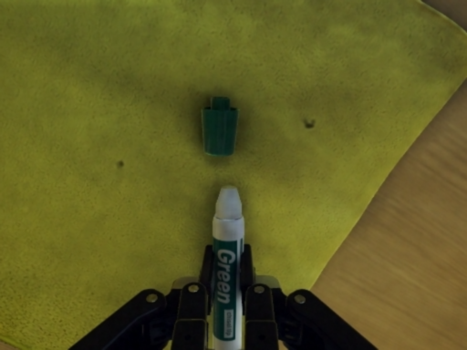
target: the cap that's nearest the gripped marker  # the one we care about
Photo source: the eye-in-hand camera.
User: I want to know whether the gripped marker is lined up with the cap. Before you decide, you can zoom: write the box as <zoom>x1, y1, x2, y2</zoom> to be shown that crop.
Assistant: <zoom>130, 120, 280, 270</zoom>
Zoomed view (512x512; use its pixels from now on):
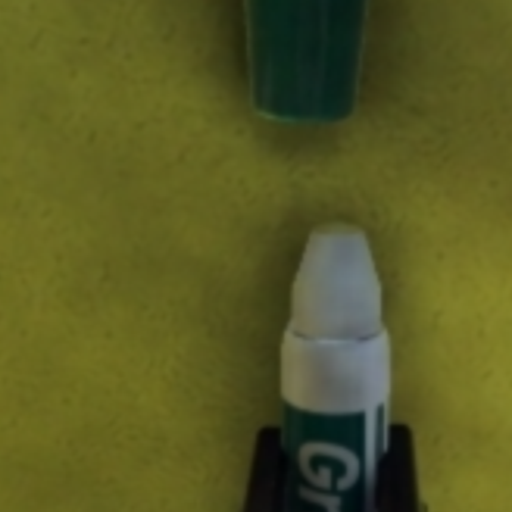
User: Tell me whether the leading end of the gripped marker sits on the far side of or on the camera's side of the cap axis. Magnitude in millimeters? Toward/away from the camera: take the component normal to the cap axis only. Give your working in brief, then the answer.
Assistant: Leading end at [337, 229], cap at [303, 109]
Gap along the axis ≈ 19.6 mm
Pushed straight in, it lands at [342, 110]
Its miss has a component of 0.3 px away from the camera
Scale that way ≈ 1.66 px/mm
Offset = 0.3 / 1.66 = 0.2 mm
=> far side, 0.2 mm
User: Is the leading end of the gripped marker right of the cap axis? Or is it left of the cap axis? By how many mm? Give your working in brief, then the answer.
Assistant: Leading end at [337, 229], cap at [303, 109]
Gap along the axis ≈ 19.6 mm
Pushed straight in, it lands at [342, 110]
Its miss has a component of 38.9 px right
Scale that way ≈ 6.5 px/mm
Offset = 38.9 / 6.5 = 6.0 mm
=> right, 6.0 mm
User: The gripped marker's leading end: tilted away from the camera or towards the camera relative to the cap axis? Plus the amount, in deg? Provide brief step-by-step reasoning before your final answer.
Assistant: Leading end at [337, 229]
30 mm back along its center line: [335, 404]
If it were straight, that would be at [330, 394]
The difference has a component of 10.3 px towards the camera
At about 3.04 px/mm, that's 10.3 / 3.04 = 3.4 mm
Its tail end leans asin(3.4 / 30) = 7° that way, so its leading end points away from the camera
=> away, 7 degrees
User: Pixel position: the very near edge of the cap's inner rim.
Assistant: [302, 122]
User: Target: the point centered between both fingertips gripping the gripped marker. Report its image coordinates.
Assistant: [335, 470]
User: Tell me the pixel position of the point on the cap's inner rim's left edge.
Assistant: [255, 107]
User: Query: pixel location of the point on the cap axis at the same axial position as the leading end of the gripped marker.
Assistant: [300, 228]
